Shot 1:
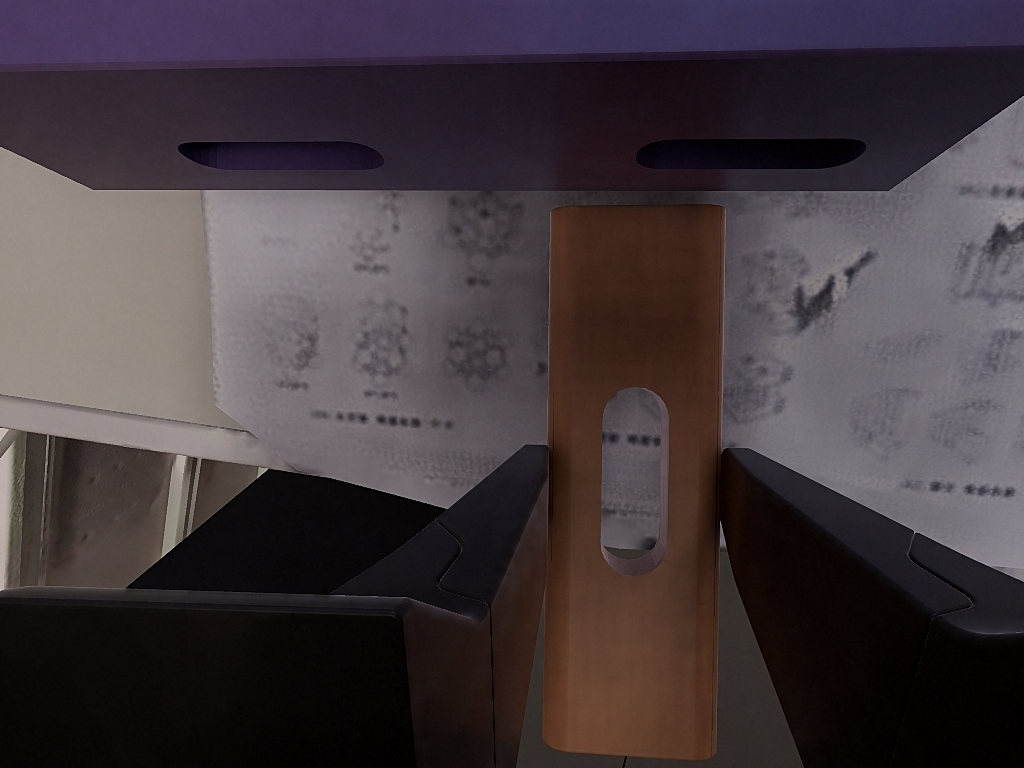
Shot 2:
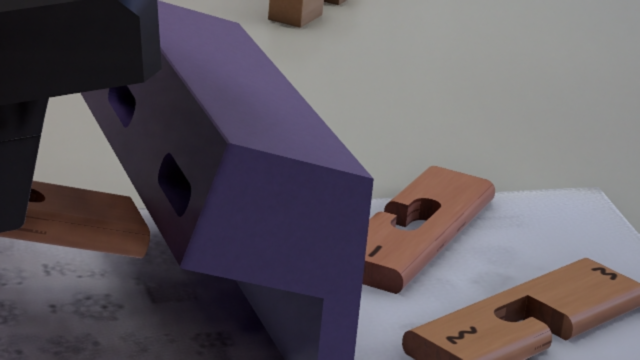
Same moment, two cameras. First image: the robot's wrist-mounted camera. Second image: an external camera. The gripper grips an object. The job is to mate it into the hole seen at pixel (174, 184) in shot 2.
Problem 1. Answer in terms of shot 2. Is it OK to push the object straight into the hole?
No. Swing the object's back end 3° up in the image, pivoting on its leading end. Shift the object 15 mm up in the image and 19 mm towards the camera. Then slide it straight in.
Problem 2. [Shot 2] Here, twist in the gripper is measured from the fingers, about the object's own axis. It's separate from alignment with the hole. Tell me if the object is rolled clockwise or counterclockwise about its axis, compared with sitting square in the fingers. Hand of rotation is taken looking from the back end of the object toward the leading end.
Counterclockwise
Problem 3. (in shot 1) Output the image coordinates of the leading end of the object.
(636,212)
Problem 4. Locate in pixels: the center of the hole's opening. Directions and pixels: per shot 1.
(746,154)
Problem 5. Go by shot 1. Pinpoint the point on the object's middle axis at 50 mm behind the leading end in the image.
(631,509)
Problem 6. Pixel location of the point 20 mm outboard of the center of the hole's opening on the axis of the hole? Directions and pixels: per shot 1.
(744,302)
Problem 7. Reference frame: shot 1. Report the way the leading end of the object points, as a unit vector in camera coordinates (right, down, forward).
[0.01, -1.00, -0.01]
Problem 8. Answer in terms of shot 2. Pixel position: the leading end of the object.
(135,226)
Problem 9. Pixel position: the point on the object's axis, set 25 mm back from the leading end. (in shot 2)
(54,214)
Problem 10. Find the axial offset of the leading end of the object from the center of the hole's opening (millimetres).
2 mm
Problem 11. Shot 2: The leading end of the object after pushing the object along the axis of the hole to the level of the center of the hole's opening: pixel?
(139,227)
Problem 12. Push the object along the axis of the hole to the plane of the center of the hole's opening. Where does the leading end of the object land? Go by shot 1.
(636,203)
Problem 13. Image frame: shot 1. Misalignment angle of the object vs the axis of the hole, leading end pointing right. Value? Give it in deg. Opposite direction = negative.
0
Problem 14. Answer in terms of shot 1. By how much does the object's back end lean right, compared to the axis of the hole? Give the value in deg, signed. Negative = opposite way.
0
